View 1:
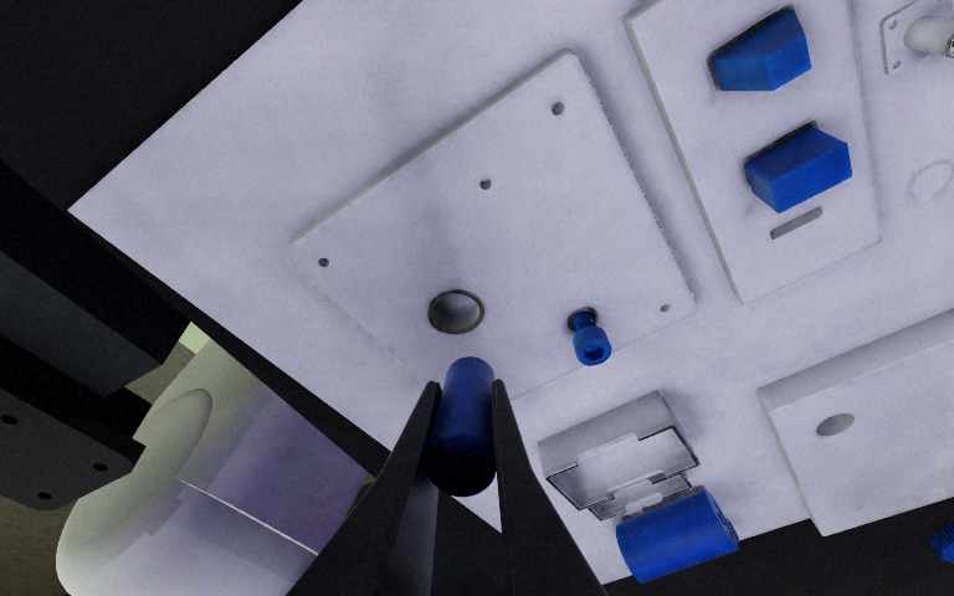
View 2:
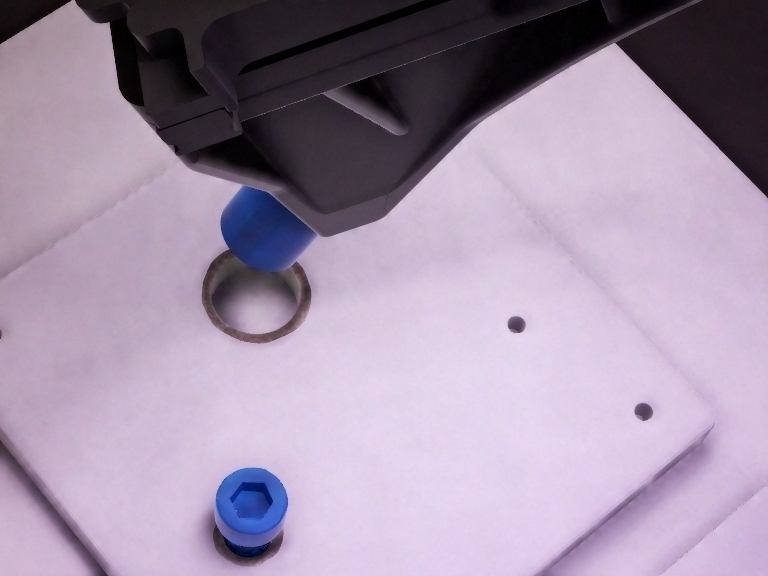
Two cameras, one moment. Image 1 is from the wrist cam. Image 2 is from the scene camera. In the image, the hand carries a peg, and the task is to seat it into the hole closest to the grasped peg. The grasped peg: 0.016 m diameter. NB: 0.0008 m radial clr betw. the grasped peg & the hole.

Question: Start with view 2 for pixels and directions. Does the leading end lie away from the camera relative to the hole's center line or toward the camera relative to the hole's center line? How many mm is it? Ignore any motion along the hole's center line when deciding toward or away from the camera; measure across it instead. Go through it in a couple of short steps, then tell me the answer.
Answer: View 2: leading end at [259, 234], hole at [255, 292]
View 1: leading end at [470, 379], hole at [456, 313]
Let g be the gap along the axis, d the offset away from view 2's camera, and s the offset to the right in view 2
s ≈ -0.3 mm
In view 2 it looks 10.5 mm out along the axis: 0.42 g + 0.91 d = 10.5
In view 1 it looks 21.5 mm out along the axis: 0.63 g - 0.14 d - 0.77 s = 21.5
Solving: g = 32.9 mm, d = -3.7 mm
=> Toward, 3.7 mm
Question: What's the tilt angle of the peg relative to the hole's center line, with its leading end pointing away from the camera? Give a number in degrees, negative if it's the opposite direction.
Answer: -10
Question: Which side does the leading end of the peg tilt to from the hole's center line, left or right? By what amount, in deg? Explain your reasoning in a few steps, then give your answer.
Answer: Leading end at [259, 234]
10 mm back along its center line: [284, 206]
If it were straight, that would be at [262, 209]
The difference has a component of 21.4 px right
At about 5.69 px/mm, that's 21.4 / 5.69 = 3.8 mm
Its back end leans asin(3.8 / 10) = 22° that way, so its leading end points left
=> Left, 22 deg
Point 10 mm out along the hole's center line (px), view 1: [456, 330]
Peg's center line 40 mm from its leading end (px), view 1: [462, 446]
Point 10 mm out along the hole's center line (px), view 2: [258, 271]
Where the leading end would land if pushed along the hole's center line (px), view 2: [252, 310]
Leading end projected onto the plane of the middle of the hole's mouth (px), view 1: [466, 314]
